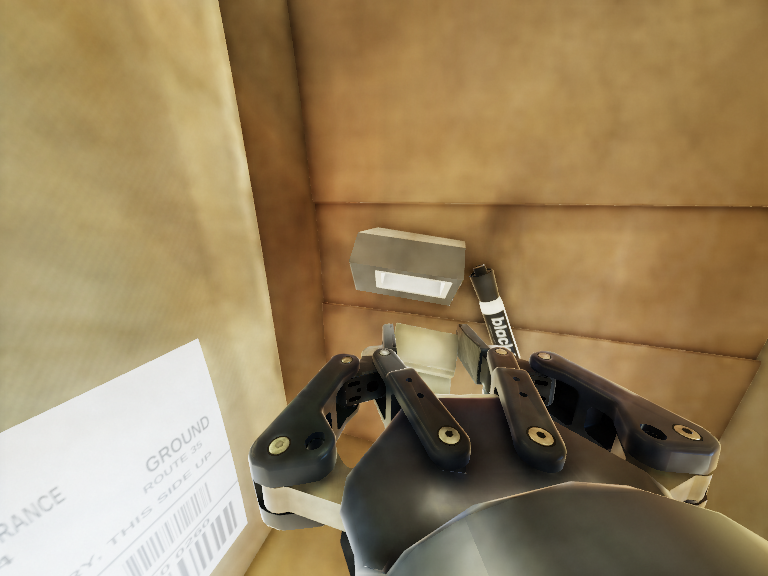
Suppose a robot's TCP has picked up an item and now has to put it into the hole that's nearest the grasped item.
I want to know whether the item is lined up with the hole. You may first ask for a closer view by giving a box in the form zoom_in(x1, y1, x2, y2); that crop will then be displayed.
zoom_in(330, 220, 520, 410)
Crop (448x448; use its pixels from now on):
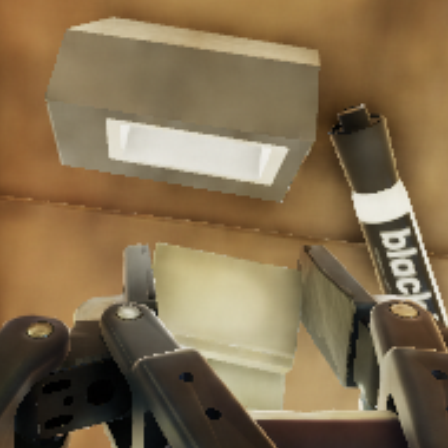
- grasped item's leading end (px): (225, 265)
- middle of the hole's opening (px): (192, 153)
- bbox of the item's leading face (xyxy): [154, 240, 306, 289]
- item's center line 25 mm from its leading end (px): (214, 349)
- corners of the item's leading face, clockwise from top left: (156, 240), (306, 269), (290, 289), (154, 261)
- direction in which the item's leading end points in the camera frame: [0.21, -0.86, 0.46]
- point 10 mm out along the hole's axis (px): (187, 182)
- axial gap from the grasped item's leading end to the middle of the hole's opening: 28.7 mm
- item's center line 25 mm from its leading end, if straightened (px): (215, 350)
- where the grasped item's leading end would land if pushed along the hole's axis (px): (236, 180)
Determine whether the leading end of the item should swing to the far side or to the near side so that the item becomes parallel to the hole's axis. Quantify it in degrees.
near side, 0.5°
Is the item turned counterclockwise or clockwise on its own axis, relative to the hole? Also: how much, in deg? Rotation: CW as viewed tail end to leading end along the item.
clockwise, 0.1°
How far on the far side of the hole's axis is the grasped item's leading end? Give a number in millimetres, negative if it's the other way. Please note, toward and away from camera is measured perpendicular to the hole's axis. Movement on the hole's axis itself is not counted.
13.9
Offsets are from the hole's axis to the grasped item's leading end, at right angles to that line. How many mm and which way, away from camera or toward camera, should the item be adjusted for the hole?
13.9 mm toward the camera.
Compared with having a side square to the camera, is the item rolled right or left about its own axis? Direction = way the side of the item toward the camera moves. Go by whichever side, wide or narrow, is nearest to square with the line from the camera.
right
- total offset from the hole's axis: 20.3 mm
